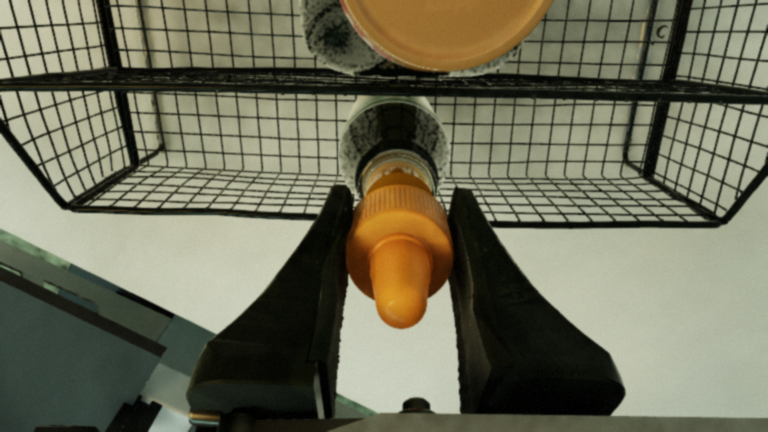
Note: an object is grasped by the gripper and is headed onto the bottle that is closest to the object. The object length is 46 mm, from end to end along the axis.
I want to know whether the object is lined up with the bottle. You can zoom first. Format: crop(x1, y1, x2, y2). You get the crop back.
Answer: crop(300, 140, 560, 400)
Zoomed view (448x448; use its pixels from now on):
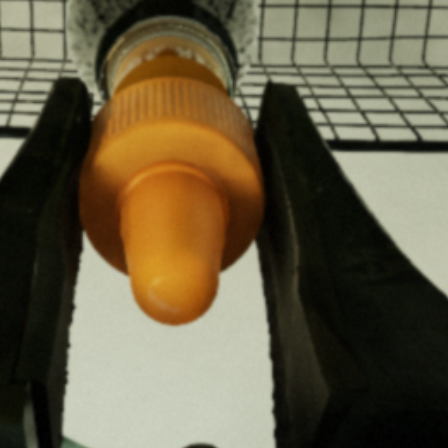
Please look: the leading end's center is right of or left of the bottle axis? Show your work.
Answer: Leading end at (169, 159), bottle at (170, 113)
Gap along the axis ≈ 26.6 mm
Pushed straight on, it lands at (165, 107)
Its miss has a component of 4.2 px left
Scale that way ≈ 4.75 px/mm
Offset = 4.2 / 4.75 = 0.9 mm
So: Left
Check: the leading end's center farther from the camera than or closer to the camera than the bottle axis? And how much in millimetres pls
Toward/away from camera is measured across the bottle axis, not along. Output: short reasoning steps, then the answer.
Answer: Leading end at (169, 159), bottle at (170, 113)
Gap along the axis ≈ 26.6 mm
Pushed straight on, it lands at (165, 107)
Its miss has a component of 6.9 px closer to the camera
Scale that way ≈ 4.43 px/mm
Offset = 6.9 / 4.43 = 1.6 mm
So: 1.6 mm closer
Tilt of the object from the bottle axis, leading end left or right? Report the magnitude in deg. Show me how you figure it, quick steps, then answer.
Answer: Leading end at (169, 159)
30 mm back along its center line: (174, 242)
If it were straight, that would be at (176, 242)
The difference has a component of 2.1 px left
At about 6.78 px/mm, that's 2.1 / 6.78 = 0.3 mm
Its tail end leans asin(0.3 / 30) = 1° that way, so its leading end points right
So: 1 degree right
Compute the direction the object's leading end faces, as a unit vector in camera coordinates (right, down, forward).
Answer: [0.01, -0.38, 0.93]
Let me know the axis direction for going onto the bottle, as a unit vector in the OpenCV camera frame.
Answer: [-0.01, -0.38, 0.93]
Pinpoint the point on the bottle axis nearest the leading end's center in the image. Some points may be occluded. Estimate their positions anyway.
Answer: (175, 166)
